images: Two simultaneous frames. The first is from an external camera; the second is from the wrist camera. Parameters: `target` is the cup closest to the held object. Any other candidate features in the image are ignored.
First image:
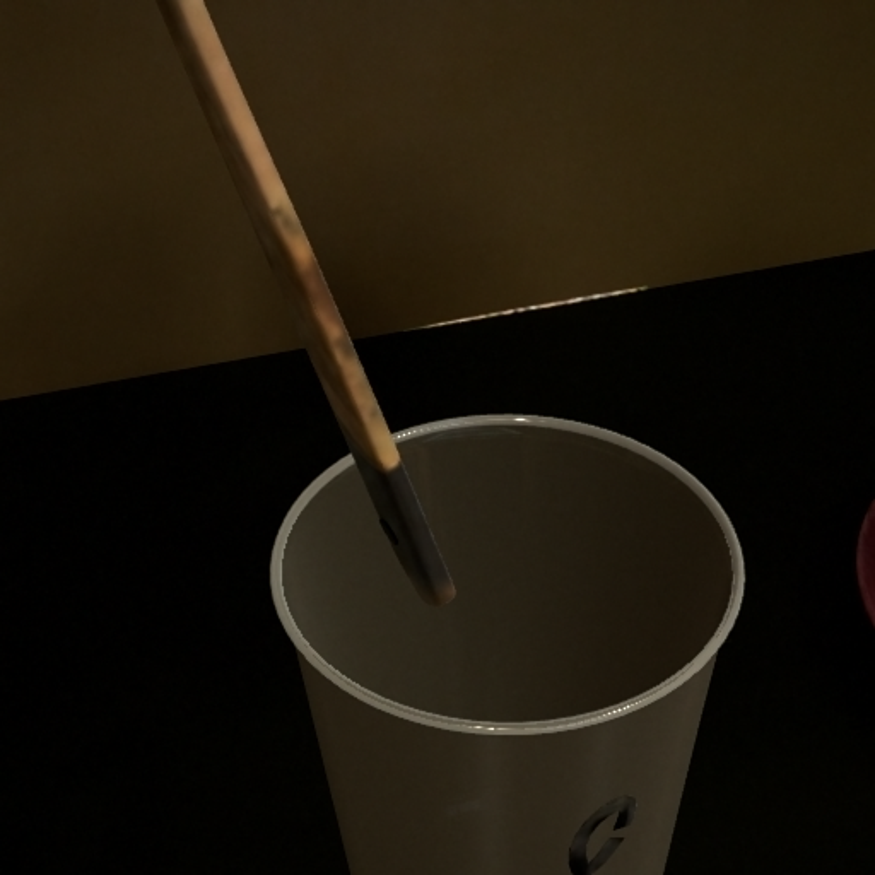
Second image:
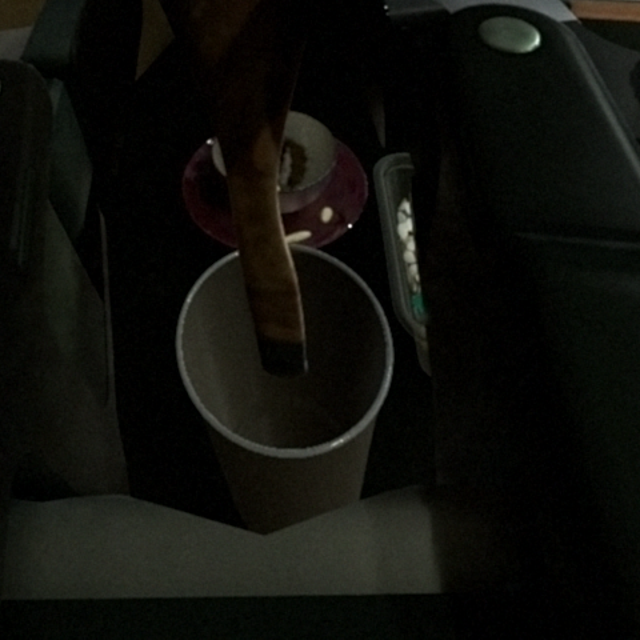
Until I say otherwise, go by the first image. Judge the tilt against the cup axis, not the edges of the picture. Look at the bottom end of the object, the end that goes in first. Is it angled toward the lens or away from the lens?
away
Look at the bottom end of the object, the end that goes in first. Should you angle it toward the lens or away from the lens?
toward
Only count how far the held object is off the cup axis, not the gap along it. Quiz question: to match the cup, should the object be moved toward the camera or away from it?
Away from it
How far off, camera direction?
12 mm too close to the camera.
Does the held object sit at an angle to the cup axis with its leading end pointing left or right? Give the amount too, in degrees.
right, 13.2 degrees
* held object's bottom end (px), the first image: (434, 592)
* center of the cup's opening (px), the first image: (506, 553)
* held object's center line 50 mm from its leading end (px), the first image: (365, 424)
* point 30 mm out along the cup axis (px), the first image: (506, 439)
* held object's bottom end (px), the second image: (287, 371)
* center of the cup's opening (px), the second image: (280, 329)
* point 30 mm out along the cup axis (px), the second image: (276, 284)
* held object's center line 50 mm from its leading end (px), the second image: (282, 328)
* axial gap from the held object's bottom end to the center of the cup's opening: 1 mm
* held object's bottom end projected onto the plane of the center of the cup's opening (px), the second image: (287, 372)
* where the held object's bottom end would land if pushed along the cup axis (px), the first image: (434, 595)
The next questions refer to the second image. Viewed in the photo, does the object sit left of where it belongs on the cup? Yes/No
No
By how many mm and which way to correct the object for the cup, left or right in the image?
2 mm left
